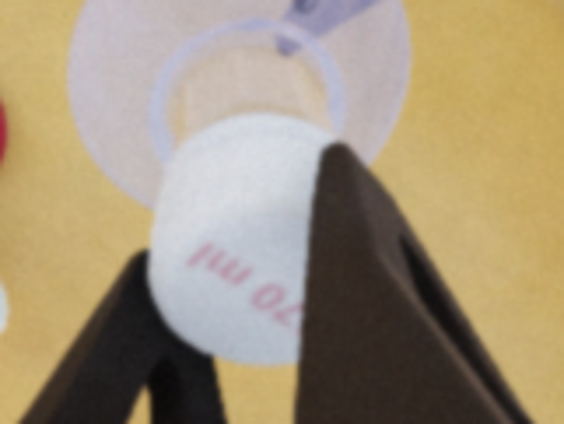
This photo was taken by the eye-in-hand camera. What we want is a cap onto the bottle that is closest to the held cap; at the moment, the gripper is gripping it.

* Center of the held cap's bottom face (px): (261, 193)
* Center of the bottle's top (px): (256, 166)
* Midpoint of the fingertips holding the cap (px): (257, 223)
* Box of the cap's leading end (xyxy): [161, 111, 362, 268]
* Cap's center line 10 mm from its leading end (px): (263, 242)
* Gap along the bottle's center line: 3.6 mm
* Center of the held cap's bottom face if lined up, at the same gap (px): (258, 180)
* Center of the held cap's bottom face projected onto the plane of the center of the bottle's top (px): (259, 179)

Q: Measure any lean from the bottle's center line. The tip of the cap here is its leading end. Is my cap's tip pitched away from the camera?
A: No.

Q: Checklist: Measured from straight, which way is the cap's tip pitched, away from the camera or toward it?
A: The tip is pitched 6° toward the camera.

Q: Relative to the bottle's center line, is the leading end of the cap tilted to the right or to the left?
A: Right

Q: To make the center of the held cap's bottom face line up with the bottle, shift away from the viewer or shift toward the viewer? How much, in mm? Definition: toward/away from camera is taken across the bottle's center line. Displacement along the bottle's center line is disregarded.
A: Toward, 2.4 mm
